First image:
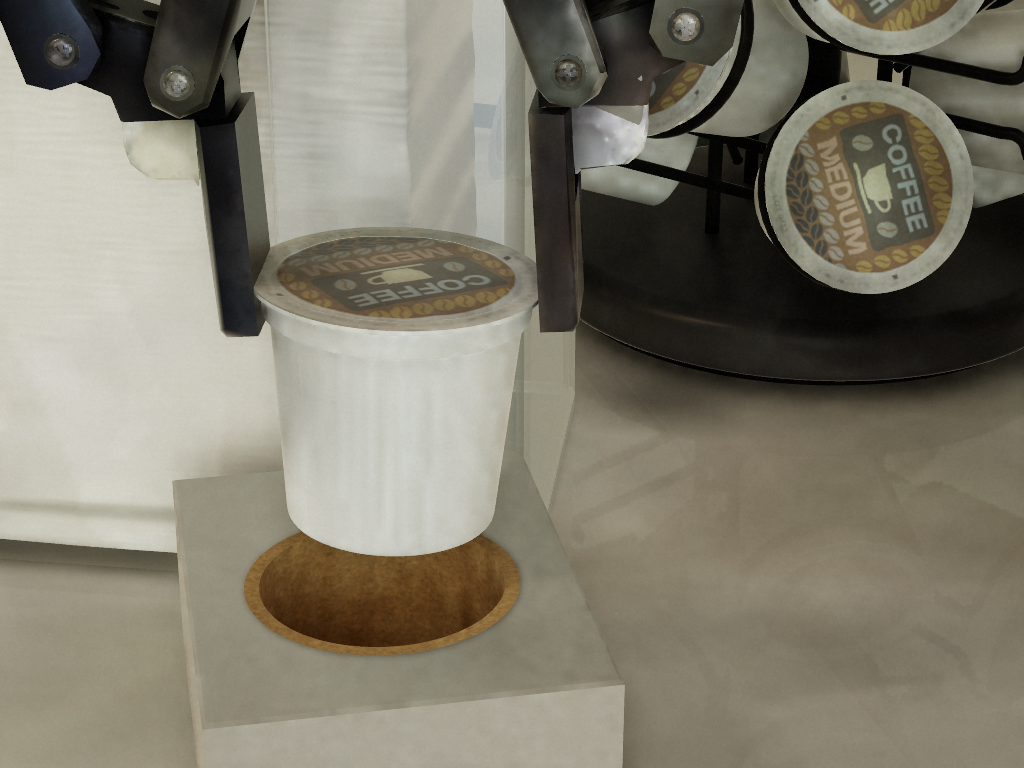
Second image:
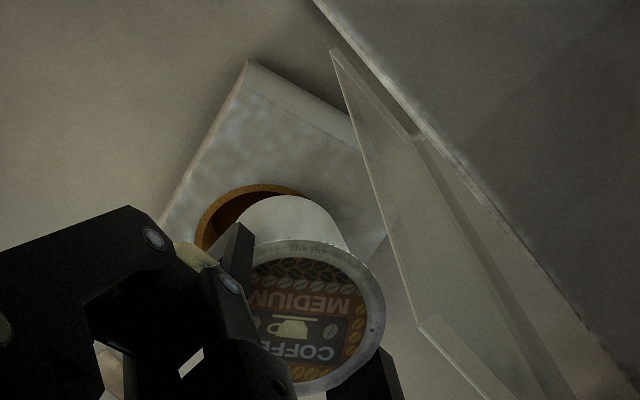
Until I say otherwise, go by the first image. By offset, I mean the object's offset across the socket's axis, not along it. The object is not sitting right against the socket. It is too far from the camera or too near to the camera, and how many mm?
Too far from the camera, by 9.1 mm.

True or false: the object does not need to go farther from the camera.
True

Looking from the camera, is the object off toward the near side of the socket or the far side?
Far side

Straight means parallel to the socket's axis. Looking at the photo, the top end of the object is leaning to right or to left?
right

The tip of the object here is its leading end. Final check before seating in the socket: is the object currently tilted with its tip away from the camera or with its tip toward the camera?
It is tilted with its tip 2.0° toward the camera.

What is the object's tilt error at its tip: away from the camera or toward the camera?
The tip is off by 2.0° toward the camera.

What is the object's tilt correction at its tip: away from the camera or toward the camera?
The tip needs 2.0° away from the camera.

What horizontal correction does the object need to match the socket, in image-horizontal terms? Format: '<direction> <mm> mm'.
left 1.8 mm
